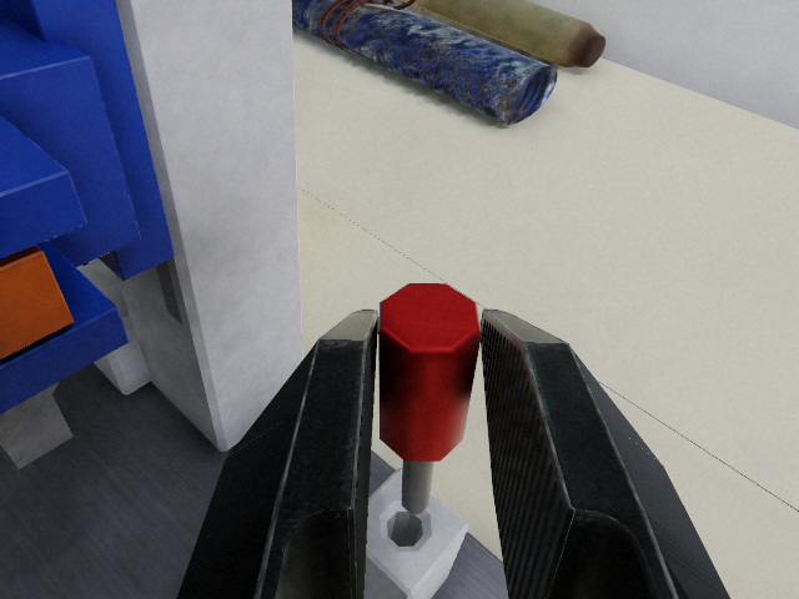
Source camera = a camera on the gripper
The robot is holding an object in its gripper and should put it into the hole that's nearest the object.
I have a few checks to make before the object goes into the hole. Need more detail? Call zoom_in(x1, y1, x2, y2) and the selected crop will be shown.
zoom_in(310, 399, 510, 599)
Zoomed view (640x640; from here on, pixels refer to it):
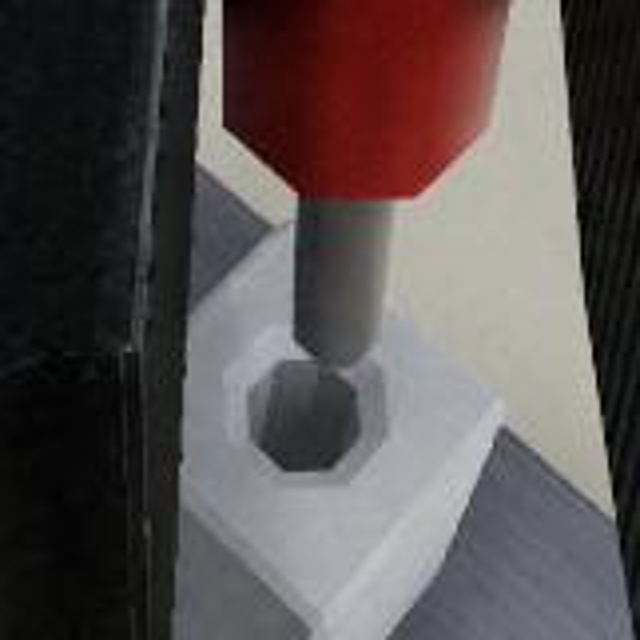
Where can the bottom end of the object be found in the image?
[333, 355]
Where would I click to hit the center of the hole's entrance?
[306, 403]
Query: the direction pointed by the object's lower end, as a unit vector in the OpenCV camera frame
[-0.02, 0.72, 0.69]
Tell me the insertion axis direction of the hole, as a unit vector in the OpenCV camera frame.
[-0.10, 0.71, 0.69]
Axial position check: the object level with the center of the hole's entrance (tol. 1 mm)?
no
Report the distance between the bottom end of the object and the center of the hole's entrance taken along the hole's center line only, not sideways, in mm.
17.9 mm
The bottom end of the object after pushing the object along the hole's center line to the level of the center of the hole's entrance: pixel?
[306, 460]
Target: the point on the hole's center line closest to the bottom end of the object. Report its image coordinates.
[332, 296]
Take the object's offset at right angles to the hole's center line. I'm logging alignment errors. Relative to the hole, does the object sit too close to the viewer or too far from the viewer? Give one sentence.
It sits too close to the viewer.
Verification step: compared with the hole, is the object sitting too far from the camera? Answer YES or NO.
NO
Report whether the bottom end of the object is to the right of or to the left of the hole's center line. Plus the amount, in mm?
right, 1.1 mm
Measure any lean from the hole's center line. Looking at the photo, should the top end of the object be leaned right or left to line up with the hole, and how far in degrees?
Right, 5°
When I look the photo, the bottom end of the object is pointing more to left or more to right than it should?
right
